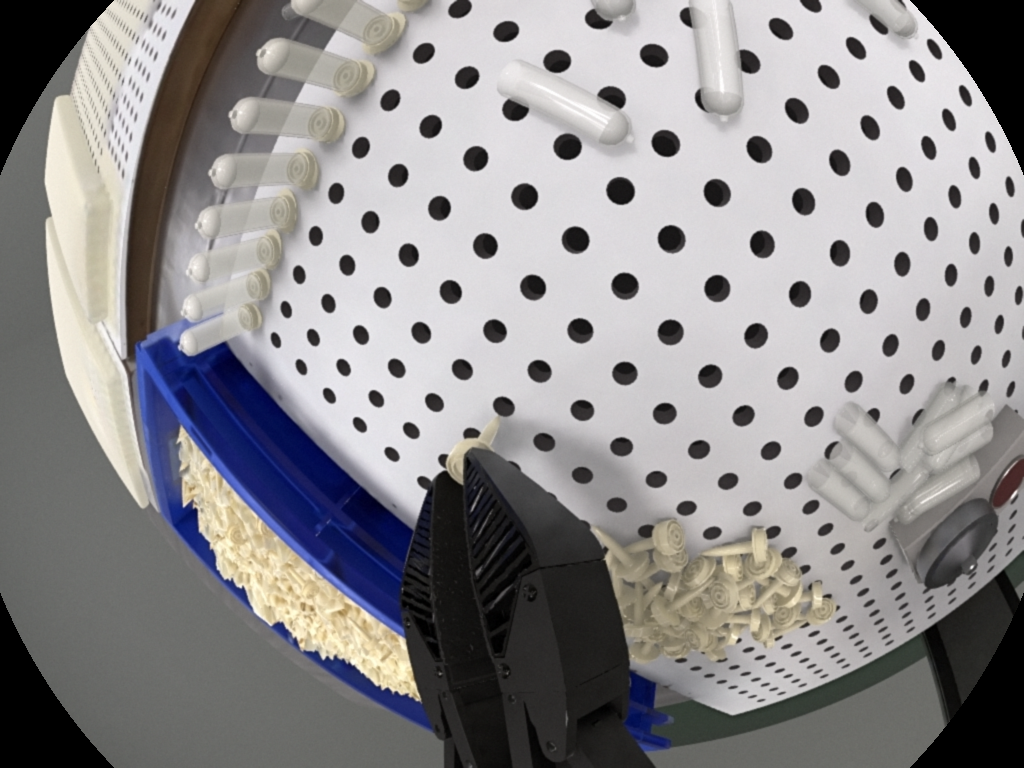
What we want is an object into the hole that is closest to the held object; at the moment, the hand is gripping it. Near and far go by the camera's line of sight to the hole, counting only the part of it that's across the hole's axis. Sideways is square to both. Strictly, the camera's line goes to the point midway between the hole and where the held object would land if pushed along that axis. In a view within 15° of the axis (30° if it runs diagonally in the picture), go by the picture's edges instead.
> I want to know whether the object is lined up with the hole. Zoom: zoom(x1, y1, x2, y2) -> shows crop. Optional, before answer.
zoom(450, 380, 550, 480)
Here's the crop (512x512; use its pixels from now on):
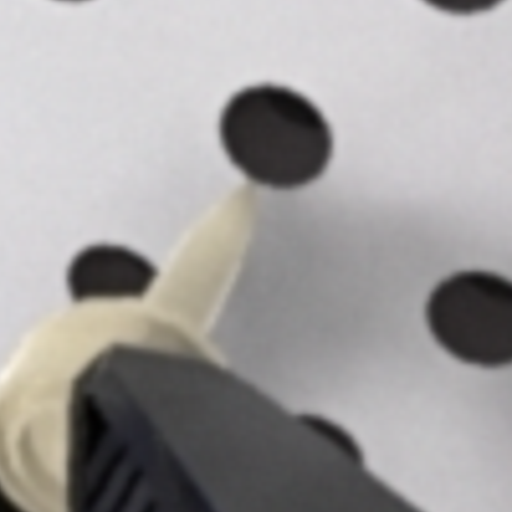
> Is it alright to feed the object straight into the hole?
No. Tilt the object's tail end 3 degrees to the near side, pivoting on its leading end. Shift the object 0.27 cm to the near side. Then guide it straight in.
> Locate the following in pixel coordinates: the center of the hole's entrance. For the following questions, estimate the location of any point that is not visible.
(275, 136)
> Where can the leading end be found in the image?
(256, 177)
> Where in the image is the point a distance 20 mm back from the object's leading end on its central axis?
(175, 315)
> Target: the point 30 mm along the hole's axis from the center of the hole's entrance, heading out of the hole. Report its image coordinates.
(153, 328)
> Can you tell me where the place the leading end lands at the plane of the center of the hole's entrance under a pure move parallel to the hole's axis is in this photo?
(266, 161)
